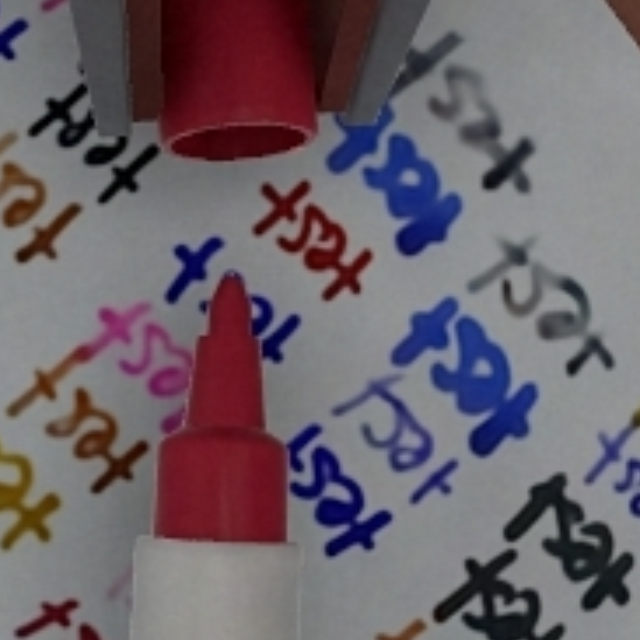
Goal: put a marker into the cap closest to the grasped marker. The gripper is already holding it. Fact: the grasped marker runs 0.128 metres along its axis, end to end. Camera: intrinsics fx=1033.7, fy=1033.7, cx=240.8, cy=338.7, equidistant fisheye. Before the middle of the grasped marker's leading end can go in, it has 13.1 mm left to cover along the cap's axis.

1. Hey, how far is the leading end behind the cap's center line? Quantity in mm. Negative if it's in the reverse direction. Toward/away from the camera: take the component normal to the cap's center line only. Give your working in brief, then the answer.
Leading end at (231, 273), cap at (238, 143)
Gap along the axis ≈ 13.1 mm
Pushed straight in, it lands at (222, 147)
Its miss has a component of 3.5 px away from the viewer
Scale that way ≈ 2.35 px/mm
Offset = 3.5 / 2.35 = 1.5 mm
Final answer: 1.5
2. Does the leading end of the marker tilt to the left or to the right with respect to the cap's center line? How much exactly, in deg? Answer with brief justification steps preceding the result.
Leading end at (231, 273)
30 mm back along its center line: (217, 571)
If it were straight, that would be at (253, 567)
The difference has a component of 35.0 px to the left
At about 10.0 px/mm, that's 35.0 / 10.0 = 3.5 mm
Its back end leans asin(3.5 / 30) = 7° that way, so its leading end points to the right
Final answer: Right, 7 degrees
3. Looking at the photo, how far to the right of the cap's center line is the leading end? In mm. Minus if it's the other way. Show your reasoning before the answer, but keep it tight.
Leading end at (231, 273), cap at (238, 143)
Gap along the axis ≈ 13.1 mm
Pushed straight in, it lands at (222, 147)
Its miss has a component of 16.3 px to the left
Scale that way ≈ 9.74 px/mm
Offset = 16.3 / 9.74 = 1.7 mm
Final answer: -1.7
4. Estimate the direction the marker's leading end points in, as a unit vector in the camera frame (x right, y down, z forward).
[0.05, -0.99, 0.16]
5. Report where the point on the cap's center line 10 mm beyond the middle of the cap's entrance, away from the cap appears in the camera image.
(245, 239)
